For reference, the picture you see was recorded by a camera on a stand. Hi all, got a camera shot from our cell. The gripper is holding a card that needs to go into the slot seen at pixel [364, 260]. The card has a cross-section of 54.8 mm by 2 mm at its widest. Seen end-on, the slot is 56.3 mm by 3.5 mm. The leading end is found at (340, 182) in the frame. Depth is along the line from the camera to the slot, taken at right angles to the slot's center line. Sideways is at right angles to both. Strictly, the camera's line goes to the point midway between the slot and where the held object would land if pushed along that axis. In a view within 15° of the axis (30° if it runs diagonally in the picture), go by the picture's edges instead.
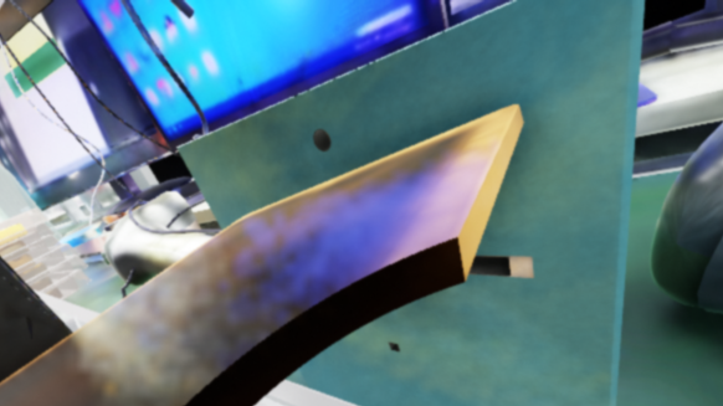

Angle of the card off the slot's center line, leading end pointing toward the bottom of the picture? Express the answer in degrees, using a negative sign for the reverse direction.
-3
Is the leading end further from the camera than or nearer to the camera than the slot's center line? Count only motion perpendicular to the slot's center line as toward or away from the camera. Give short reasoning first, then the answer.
Leading end at (340, 182), slot at (364, 260)
Gap along the axis ≈ 4.9 mm
Pushed straight in, it lands at (355, 171)
Its miss has a component of 52.9 px nearer to the camera
Scale that way ≈ 3.75 px/mm
Offset = 52.9 / 3.75 = 14.1 mm
So: nearer
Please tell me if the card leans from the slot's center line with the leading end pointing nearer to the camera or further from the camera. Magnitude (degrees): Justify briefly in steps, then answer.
Leading end at (340, 182)
30 mm back along its center line: (210, 289)
If it were straight, that would be at (195, 287)
The difference has a component of 9.0 px nearer to the camera
At about 3.31 px/mm, that's 9.0 / 3.31 = 2.7 mm
Its back end leans asin(2.7 / 30) = 5° that way, so its leading end points further from the camera
So: further, 5°
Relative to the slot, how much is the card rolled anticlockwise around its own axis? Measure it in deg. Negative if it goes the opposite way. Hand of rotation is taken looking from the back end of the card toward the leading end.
9
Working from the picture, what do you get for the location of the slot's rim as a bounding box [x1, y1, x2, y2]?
[276, 251, 511, 275]
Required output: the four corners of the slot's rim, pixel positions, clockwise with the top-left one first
(276, 251), (508, 257), (511, 275), (281, 262)
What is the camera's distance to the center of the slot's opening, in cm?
7.1 cm
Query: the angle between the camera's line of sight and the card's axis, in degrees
37°
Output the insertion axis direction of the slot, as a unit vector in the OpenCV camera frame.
[0.57, -0.56, 0.60]
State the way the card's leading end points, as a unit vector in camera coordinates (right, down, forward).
[0.49, -0.56, 0.67]
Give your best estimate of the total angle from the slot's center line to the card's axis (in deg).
6°
